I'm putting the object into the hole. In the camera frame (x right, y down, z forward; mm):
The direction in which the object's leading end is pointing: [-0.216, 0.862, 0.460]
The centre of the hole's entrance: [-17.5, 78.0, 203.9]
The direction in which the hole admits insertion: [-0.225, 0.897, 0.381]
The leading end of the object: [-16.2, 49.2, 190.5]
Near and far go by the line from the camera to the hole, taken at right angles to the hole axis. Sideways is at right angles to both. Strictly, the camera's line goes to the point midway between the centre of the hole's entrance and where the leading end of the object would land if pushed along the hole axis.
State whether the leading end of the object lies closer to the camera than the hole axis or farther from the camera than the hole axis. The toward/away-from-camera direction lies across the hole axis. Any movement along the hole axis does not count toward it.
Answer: Closer
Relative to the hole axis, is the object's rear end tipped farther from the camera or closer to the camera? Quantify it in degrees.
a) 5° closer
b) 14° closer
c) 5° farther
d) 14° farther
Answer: a
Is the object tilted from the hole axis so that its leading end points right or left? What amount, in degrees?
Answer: 0°
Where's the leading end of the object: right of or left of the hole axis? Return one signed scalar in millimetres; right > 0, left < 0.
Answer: -5.8
